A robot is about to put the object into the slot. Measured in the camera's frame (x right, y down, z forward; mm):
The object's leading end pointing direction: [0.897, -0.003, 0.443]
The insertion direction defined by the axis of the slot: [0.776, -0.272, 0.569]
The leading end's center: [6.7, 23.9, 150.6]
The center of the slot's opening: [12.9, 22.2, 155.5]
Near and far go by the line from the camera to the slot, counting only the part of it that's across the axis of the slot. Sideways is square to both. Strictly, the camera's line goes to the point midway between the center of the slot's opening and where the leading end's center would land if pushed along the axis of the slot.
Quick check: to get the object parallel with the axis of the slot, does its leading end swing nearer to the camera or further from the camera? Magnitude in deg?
4 degrees further

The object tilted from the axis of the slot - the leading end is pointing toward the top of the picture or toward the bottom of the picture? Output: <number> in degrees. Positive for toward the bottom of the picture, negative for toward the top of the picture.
18

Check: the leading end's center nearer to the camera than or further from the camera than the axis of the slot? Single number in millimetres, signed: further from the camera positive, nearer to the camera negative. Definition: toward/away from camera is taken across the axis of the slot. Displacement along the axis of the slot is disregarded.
-0.5
